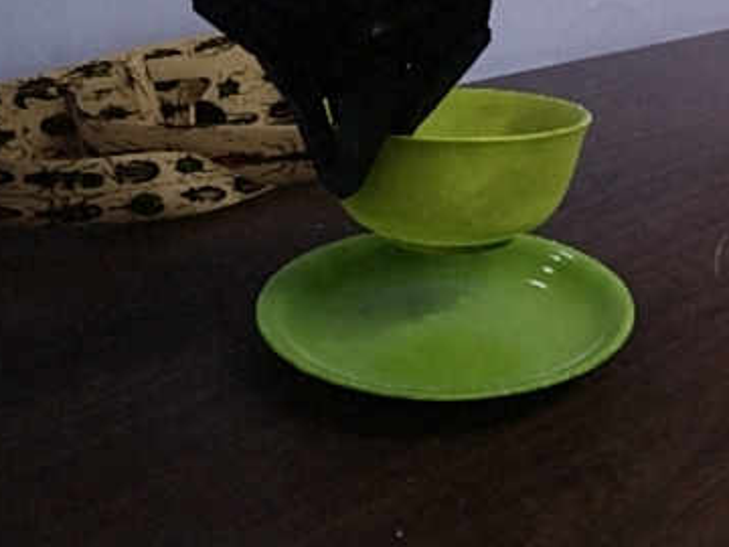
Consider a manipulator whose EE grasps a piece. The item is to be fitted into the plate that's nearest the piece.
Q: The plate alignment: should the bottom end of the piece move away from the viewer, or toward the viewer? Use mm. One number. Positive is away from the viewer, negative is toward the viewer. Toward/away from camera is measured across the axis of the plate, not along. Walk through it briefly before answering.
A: Leading end at (449, 233), plate at (446, 296)
Gap along the axis ≈ 17.6 mm
Pushed straight in, it lands at (449, 271)
Its miss has a component of 25.0 px away from the viewer
Scale that way ≈ 1.03 px/mm
Offset = 25.0 / 1.03 = 24.3 mm
Answer: -24.3
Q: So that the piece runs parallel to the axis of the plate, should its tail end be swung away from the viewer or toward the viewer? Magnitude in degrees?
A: Toward, 5°
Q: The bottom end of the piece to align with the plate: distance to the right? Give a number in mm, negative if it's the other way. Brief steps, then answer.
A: Leading end at (449, 233), plate at (446, 296)
Gap along the axis ≈ 17.6 mm
Pushed straight in, it lands at (449, 271)
Its miss has a component of 3.5 px to the right
Scale that way ≈ 2.39 px/mm
Offset = 3.5 / 2.39 = 1.5 mm
Answer: -1.5
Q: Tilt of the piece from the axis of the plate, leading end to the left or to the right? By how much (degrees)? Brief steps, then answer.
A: Leading end at (449, 233)
50 mm back along its center line: (450, 111)
If it were straight, that would be at (449, 114)
The difference has a component of 1.1 px to the right
At about 2.53 px/mm, that's 1.1 / 2.53 = 0.4 mm
Its tail end leans asin(0.4 / 50) = 0° that way
Answer: 0°
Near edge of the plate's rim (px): (445, 390)
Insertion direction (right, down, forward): [-0.01, 0.87, 0.50]
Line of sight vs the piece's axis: 73°
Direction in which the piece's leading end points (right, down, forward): [-0.02, 0.91, 0.42]
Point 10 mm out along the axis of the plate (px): (446, 273)
